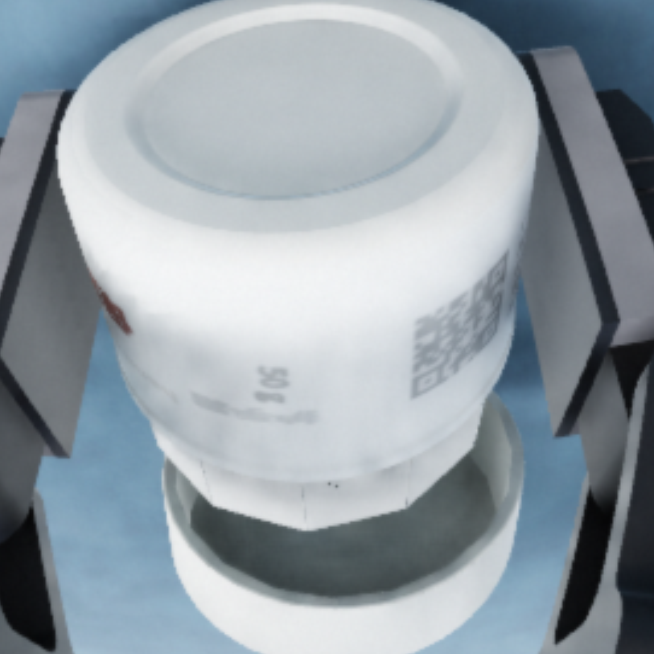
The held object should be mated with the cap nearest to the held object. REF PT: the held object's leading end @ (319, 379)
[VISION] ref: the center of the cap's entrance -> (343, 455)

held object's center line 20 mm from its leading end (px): (311, 283)
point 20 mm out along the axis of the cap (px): (343, 361)
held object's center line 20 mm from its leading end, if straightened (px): (314, 268)
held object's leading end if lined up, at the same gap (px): (343, 397)
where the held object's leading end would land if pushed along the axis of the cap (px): (320, 438)

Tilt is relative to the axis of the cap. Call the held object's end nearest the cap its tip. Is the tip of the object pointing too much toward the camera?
No

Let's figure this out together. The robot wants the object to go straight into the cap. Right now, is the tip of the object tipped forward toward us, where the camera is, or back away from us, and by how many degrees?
Back away from us, 8 degrees.

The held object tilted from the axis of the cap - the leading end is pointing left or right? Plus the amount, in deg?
1° right

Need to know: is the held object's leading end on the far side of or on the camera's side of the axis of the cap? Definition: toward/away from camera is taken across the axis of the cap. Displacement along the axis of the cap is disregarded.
far side

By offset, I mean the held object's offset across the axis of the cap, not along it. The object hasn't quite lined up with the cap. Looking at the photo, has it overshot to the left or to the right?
It has overshot to the left.
